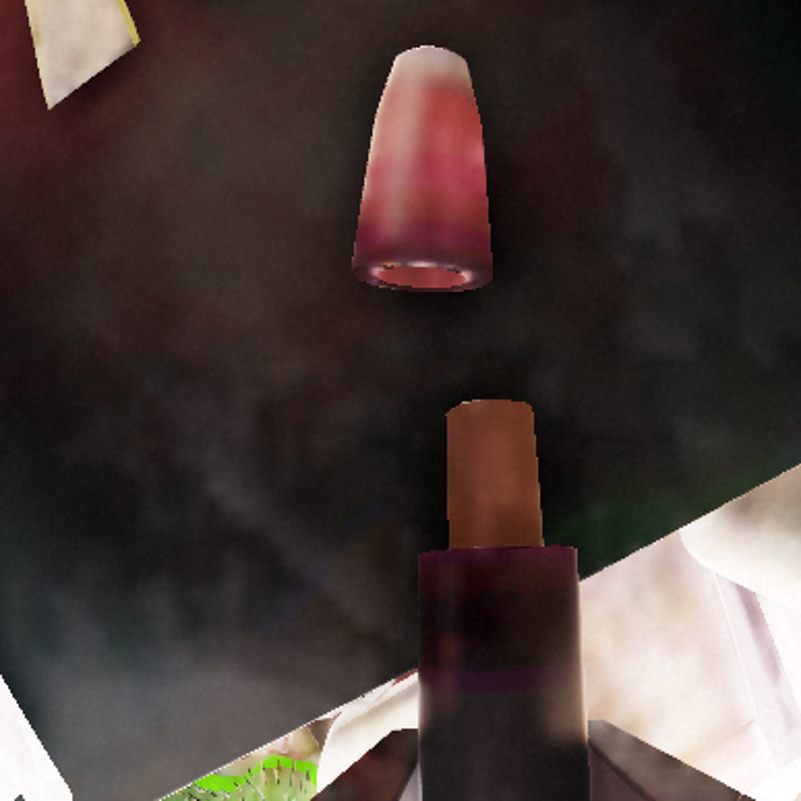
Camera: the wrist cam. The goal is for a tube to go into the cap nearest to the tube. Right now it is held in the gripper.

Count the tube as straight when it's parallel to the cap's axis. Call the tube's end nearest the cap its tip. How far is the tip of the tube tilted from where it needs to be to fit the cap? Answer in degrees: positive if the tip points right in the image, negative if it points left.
-6°

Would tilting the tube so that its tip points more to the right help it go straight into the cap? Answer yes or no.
yes

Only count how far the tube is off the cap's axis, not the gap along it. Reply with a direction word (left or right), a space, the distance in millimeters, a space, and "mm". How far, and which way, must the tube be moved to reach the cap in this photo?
left 9.9 mm

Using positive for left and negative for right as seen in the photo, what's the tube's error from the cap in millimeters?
-9.9 mm

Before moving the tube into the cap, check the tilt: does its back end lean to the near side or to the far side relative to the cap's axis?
near side

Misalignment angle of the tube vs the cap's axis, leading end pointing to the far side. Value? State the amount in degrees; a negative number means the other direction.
+9
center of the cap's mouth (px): (421, 277)
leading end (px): (489, 408)
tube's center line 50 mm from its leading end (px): (504, 777)
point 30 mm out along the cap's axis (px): (411, 491)

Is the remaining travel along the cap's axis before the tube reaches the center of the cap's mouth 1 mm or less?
no
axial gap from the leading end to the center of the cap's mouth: 1.80 cm
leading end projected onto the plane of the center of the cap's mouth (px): (494, 279)
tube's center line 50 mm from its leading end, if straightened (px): (467, 760)
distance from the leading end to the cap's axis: 0.99 cm
